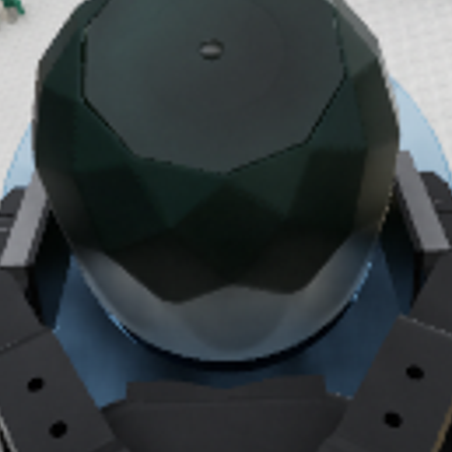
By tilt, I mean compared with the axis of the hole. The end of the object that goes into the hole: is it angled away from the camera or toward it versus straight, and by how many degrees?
Toward the camera, 6°
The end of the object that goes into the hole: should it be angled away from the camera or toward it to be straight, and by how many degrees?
Away from the camera, 6°
